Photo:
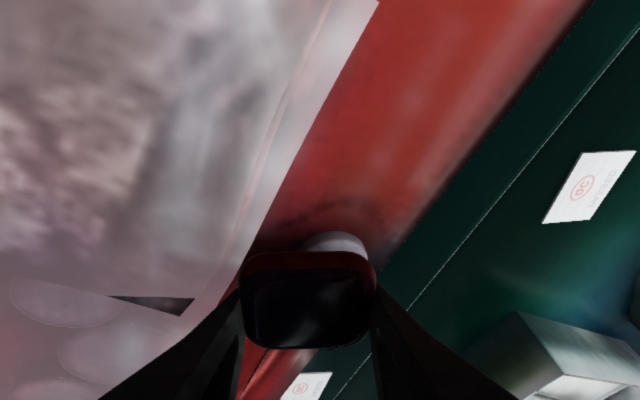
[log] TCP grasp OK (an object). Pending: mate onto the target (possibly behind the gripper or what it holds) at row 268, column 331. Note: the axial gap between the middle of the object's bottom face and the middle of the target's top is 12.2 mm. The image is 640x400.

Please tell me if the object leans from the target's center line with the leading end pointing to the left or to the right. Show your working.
Leading end at (307, 288)
10 mm back along its center line: (307, 311)
If it were straight, that would be at (312, 313)
The difference has a component of 3.9 px to the left
At about 3.1 px/mm, that's 3.9 / 3.1 = 1.3 mm
Its rear end leans asin(1.3 / 10) = 7° that way, so its leading end points to the right
Answer: Right
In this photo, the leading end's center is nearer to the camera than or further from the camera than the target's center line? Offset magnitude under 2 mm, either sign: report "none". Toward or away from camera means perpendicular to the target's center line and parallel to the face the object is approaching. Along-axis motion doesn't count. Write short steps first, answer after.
Leading end at (307, 288), target at (331, 268)
Gap along the axis ≈ 12.2 mm
Pushed straight on, it lands at (302, 262)
Its miss has a component of 12.4 px nearer to the camera
Scale that way ≈ 1.75 px/mm
Offset = 12.4 / 1.75 = 7.1 mm
Answer: Nearer
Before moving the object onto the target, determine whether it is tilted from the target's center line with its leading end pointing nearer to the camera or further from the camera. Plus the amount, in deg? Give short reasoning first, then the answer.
If it were straight, the object would be seen about 52° from end-on
It's seen about 46° from end-on
Its rear end leans 52 - 46 = 6° nearer to the camera, so its leading end points further from the camera
Answer: Further, 6°
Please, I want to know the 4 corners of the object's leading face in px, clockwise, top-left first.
(245, 248), (369, 247), (359, 321), (254, 323)
